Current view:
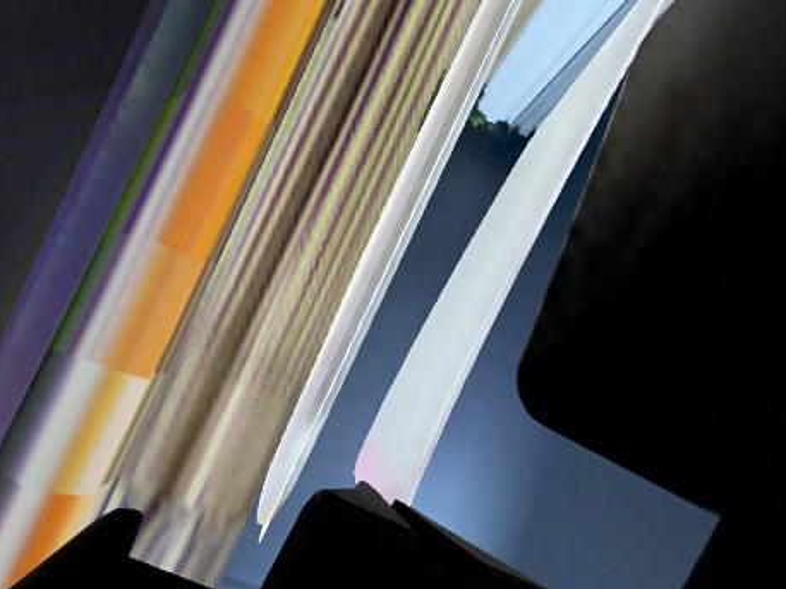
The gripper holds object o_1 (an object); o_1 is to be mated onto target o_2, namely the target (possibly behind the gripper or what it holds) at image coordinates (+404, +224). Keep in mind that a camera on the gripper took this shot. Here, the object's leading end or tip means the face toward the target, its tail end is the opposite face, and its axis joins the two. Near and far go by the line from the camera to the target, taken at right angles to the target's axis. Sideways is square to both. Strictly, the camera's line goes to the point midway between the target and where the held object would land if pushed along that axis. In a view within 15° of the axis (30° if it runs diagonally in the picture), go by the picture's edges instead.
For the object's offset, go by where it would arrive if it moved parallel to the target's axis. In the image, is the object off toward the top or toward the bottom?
Bottom

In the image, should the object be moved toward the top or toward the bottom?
Top

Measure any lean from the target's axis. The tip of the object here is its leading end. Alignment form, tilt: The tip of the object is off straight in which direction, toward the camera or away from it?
The tip is off straight by 4° away from the camera.

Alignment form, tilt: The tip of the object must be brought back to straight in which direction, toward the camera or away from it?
The tip must be brought back 4° toward the camera.

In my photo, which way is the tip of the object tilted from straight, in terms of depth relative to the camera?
Away from the camera
